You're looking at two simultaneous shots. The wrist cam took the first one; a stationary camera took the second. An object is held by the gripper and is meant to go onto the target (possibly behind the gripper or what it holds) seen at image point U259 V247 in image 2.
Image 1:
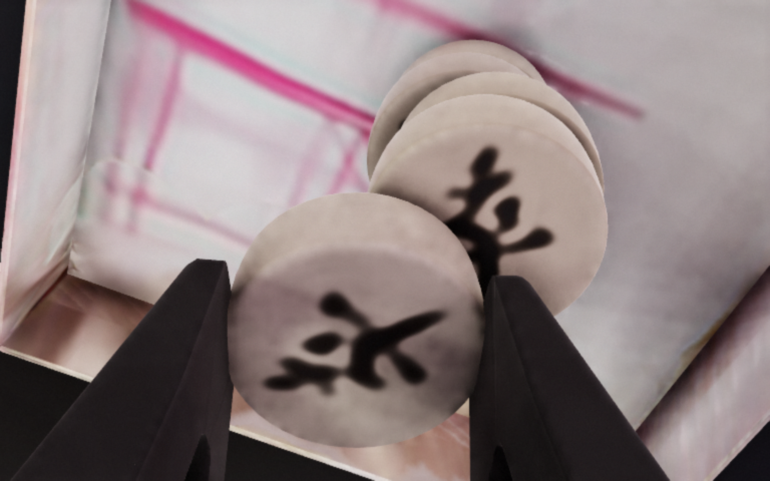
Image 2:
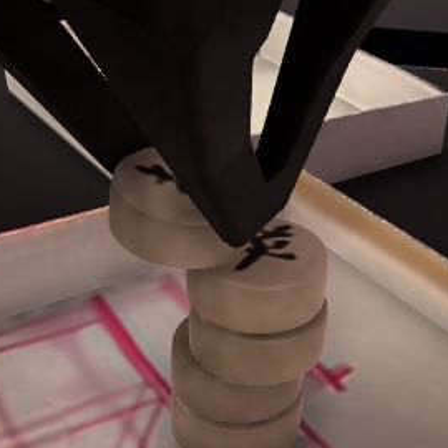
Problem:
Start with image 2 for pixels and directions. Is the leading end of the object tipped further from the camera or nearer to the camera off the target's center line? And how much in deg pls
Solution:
Further, 5°

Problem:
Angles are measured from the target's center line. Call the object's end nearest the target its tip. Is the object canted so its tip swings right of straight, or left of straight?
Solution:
Left

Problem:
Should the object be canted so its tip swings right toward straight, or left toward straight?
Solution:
Right

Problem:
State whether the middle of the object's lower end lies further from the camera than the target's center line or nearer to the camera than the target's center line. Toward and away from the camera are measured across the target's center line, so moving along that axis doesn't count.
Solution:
Further

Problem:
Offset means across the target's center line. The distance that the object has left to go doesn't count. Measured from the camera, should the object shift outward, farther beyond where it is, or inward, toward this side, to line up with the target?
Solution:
Inward
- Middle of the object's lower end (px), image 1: (357,295)
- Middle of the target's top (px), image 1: (482,241)
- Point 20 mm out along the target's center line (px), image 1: (486,362)
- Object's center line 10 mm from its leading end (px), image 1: (355,354)
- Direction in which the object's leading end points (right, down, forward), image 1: [-0.02, -0.51, 0.86]
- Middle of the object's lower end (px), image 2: (181,227)
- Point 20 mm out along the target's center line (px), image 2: (267,150)
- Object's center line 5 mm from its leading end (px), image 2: (184,205)
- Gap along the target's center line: 2.2 mm
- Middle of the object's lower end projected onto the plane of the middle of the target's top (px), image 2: (181,238)
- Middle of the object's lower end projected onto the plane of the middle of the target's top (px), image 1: (360,284)

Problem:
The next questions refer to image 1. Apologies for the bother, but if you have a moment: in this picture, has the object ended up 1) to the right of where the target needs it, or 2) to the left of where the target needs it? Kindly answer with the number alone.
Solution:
2

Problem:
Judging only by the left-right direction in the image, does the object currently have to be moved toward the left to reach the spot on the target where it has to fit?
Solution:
No
